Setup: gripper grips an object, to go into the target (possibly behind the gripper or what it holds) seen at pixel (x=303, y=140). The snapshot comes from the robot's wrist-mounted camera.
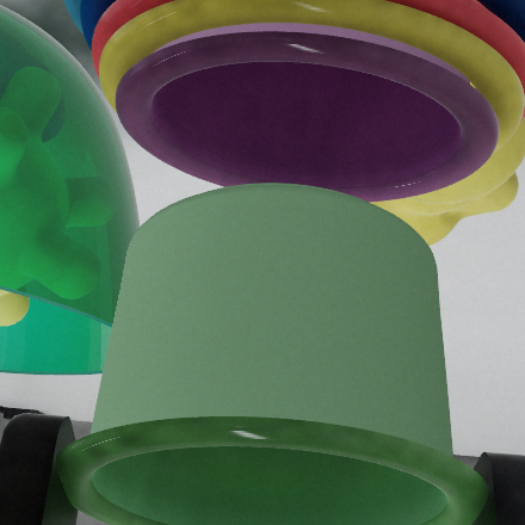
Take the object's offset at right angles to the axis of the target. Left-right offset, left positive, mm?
1.3 mm

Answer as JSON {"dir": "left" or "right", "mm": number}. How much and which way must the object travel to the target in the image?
{"dir": "right", "mm": 1.3}

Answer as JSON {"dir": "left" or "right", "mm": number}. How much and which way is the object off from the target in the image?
{"dir": "left", "mm": 1.3}

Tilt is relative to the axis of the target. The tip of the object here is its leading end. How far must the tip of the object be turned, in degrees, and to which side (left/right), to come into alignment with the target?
3 degrees, right

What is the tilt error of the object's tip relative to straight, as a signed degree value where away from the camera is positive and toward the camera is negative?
+13°

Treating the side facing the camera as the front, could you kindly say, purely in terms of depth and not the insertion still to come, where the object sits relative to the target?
In front of it
